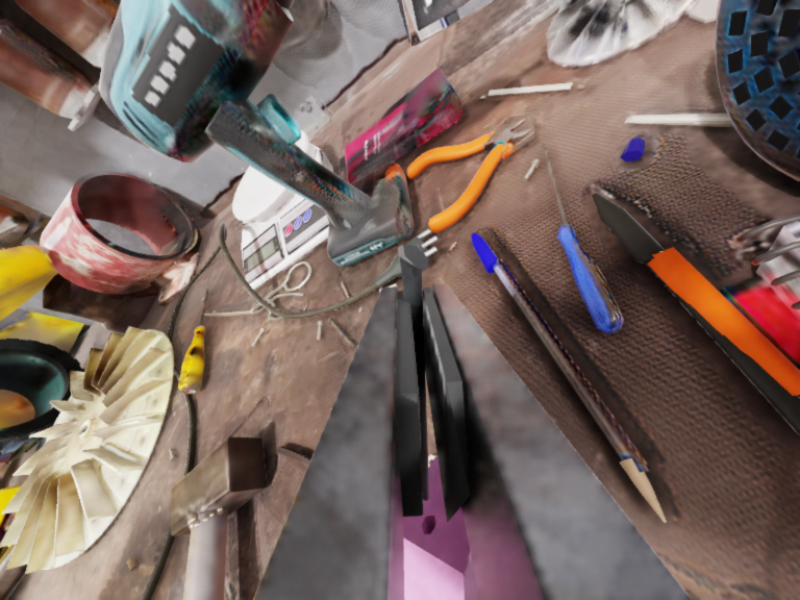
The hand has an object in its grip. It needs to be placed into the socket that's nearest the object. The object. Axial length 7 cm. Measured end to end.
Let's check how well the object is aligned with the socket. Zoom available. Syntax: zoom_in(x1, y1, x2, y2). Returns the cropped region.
zoom_in(350, 380, 540, 570)
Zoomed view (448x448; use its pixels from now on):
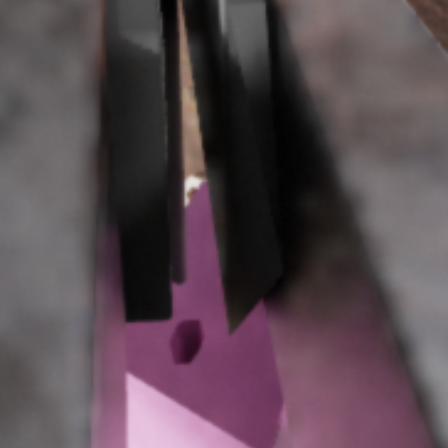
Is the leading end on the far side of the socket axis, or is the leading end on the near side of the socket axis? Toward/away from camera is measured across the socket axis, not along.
Near side
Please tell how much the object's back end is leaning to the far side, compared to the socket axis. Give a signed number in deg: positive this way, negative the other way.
-2
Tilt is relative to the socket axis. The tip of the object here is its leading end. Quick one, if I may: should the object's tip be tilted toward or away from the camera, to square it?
Toward
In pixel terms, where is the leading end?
(182, 281)
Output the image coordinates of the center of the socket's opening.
(186, 340)
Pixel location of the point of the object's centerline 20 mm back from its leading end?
(171, 136)
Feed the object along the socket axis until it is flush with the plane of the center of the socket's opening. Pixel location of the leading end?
(186, 353)
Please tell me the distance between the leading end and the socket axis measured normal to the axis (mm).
1.6
